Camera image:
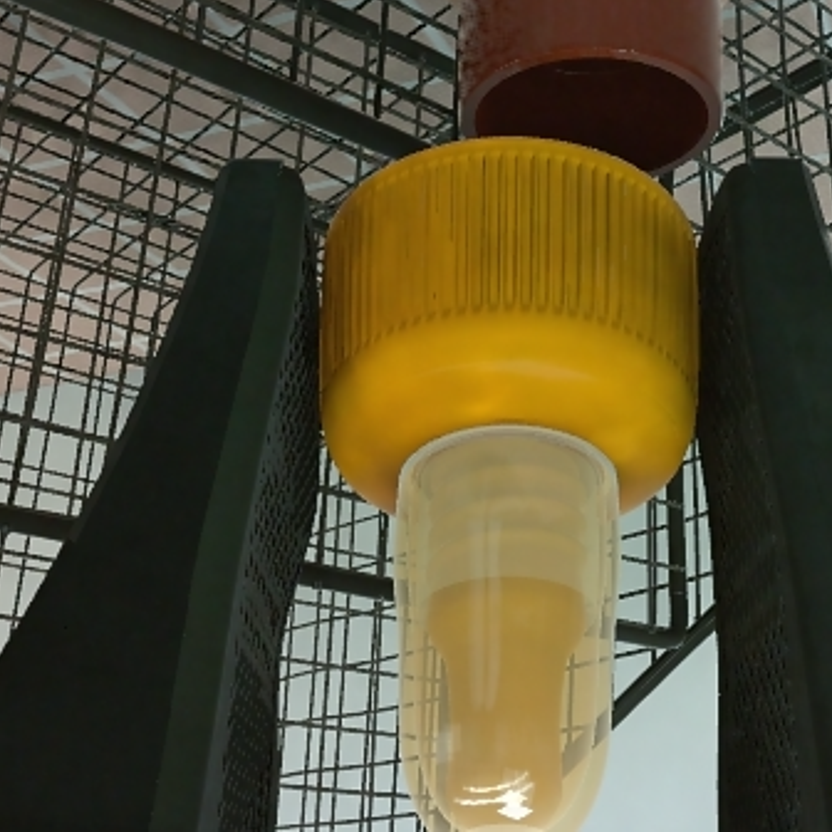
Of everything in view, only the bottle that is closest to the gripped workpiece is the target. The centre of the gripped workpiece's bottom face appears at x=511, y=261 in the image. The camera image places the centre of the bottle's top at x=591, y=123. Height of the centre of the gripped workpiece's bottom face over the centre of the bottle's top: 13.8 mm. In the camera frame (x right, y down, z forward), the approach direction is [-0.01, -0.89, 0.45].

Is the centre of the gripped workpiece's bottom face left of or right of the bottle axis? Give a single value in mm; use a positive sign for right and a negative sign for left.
-7.3
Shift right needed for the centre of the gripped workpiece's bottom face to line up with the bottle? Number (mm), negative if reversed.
7.3
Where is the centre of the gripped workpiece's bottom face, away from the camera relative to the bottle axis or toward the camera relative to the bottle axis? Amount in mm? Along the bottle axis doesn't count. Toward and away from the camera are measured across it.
Away, 0.4 mm
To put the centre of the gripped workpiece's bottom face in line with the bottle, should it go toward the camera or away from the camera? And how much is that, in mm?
Toward, 0.4 mm
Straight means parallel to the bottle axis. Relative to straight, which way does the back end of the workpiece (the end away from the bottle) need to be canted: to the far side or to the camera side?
Far side
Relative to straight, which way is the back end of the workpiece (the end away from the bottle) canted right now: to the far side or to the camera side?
Camera side
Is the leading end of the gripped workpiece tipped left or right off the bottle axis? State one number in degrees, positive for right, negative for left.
-0.8
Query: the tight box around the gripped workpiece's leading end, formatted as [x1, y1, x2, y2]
[325, 132, 696, 365]
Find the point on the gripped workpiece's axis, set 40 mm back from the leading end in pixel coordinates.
x=511, y=712
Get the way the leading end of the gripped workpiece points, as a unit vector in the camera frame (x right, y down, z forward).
[-0.02, -0.77, 0.63]
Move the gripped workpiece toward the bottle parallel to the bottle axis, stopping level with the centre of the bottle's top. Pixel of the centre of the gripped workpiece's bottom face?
x=512, y=126
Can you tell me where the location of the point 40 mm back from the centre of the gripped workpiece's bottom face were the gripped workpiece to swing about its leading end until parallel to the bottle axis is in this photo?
x=506, y=743
